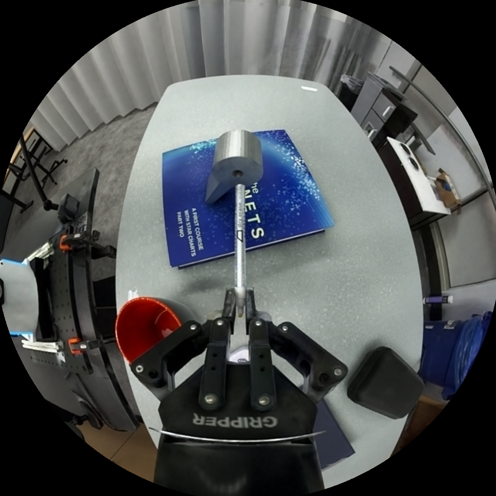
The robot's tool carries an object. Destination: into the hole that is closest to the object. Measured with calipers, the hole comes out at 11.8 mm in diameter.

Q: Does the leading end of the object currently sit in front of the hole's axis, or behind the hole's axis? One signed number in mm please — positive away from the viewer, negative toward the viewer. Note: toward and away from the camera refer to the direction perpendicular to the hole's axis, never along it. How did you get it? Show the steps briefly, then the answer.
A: Leading end at (240, 186), hole at (237, 173)
Gap along the axis ≈ 13.5 mm
Pushed straight in, it lands at (240, 175)
Its miss has a component of 1.9 px away from the viewer
Scale that way ≈ 0.58 px/mm
Offset = 1.9 / 0.58 = 3.3 mm
Answer: +3.3

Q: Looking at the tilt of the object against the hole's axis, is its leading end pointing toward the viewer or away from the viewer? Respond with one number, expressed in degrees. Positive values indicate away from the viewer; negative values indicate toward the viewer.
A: -8

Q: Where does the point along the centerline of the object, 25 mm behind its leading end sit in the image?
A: (240, 209)

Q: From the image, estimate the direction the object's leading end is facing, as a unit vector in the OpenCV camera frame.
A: [-0.01, -0.99, 0.11]

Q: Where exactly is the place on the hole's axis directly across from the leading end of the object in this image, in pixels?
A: (237, 184)

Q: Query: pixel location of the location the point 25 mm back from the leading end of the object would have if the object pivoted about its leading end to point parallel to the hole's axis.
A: (239, 207)
